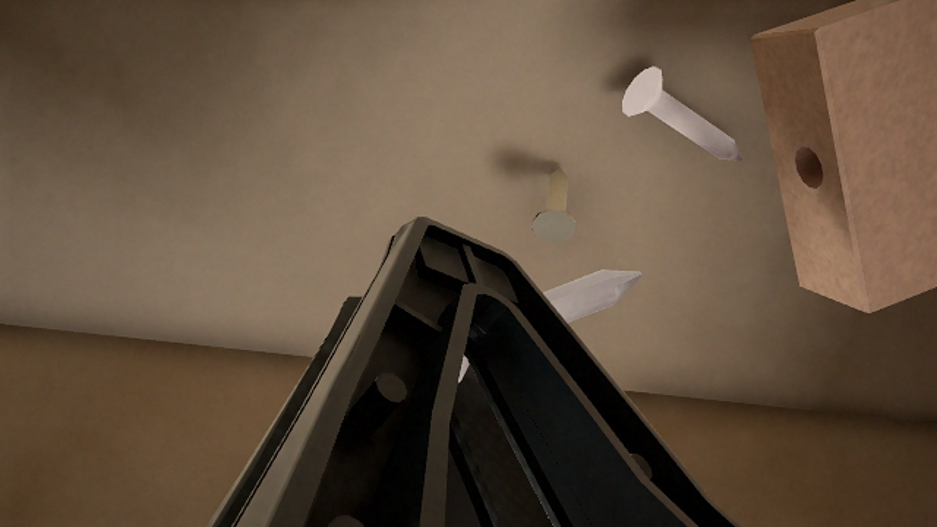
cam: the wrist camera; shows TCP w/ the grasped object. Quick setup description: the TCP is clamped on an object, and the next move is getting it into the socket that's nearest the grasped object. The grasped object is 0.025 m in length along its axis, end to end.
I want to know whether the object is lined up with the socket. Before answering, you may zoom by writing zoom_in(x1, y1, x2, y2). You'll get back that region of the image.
zoom_in(500, 20, 900, 420)
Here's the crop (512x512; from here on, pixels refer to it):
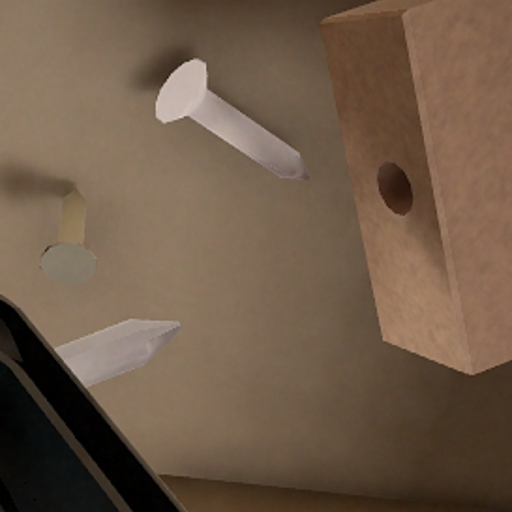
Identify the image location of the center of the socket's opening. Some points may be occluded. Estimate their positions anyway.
(394, 188)
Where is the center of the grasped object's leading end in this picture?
(179, 325)
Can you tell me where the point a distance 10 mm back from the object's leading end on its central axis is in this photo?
(80, 363)
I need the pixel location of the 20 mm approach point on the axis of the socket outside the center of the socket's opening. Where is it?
(191, 262)
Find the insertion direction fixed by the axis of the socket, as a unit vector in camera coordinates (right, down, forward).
[0.93, -0.34, 0.12]
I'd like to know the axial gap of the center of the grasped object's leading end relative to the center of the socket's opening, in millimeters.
21.1 mm
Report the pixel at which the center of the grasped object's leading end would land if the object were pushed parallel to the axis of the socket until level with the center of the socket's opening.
(381, 250)
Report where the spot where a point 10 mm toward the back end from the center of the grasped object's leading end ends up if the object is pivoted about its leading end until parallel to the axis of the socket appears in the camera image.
(79, 362)
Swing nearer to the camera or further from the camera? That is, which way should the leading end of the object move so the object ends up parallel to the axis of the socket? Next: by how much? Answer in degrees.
Further, 0.7°
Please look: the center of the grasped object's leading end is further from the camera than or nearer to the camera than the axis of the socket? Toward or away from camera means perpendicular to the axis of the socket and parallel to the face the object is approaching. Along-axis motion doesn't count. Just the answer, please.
Further
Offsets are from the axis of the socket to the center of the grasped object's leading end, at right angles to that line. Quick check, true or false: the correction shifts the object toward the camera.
True
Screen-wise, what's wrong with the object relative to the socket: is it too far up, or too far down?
It's too far down on the screen.
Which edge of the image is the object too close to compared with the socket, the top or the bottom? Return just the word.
bottom
